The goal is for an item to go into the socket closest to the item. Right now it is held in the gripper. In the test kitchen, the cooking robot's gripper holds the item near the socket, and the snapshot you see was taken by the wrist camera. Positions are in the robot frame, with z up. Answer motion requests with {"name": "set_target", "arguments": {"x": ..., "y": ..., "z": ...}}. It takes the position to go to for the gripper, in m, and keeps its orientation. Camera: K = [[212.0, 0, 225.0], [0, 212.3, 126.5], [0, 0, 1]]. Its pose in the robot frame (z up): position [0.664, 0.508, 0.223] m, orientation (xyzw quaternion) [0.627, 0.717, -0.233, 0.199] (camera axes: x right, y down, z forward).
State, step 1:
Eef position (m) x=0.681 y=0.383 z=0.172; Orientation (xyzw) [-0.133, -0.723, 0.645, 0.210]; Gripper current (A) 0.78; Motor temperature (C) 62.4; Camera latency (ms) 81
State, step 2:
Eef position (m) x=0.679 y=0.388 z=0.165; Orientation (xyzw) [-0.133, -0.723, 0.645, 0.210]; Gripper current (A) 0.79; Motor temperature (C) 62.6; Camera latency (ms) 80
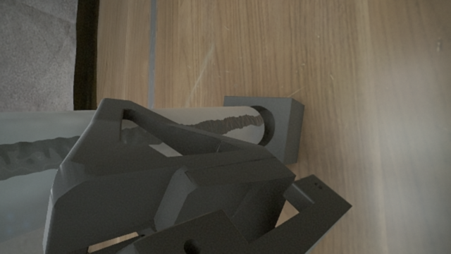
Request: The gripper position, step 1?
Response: x=0.681 y=0.383 z=0.172

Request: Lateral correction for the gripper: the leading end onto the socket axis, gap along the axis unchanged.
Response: {"name": "set_target", "arguments": {"x": 0.678, "y": 0.396, "z": 0.165}}
